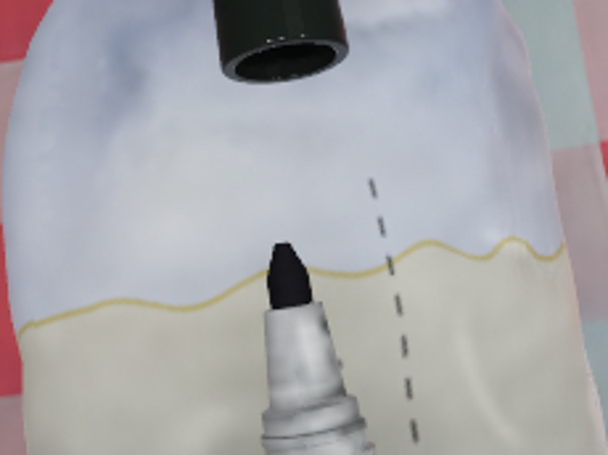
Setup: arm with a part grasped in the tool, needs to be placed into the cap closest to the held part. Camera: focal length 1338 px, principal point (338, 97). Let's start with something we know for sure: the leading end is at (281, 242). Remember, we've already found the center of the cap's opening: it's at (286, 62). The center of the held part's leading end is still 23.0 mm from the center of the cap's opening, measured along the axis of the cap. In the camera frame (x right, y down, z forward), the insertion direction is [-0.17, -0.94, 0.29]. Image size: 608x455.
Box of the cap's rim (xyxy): [236, 43, 336, 80]
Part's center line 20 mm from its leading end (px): (310, 412)
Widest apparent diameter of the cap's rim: 102 px
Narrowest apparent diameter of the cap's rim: 32 px
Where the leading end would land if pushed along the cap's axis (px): (251, 60)

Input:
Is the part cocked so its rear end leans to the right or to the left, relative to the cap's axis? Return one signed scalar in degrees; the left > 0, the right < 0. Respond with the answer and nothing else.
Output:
0

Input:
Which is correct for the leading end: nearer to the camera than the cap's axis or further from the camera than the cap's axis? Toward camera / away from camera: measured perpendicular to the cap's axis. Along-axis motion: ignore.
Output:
Nearer

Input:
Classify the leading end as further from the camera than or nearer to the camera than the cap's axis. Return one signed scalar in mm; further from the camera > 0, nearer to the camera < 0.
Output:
-2.8

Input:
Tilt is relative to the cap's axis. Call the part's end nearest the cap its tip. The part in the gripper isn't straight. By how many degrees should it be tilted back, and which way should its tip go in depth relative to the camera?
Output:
11°, tip away from the camera
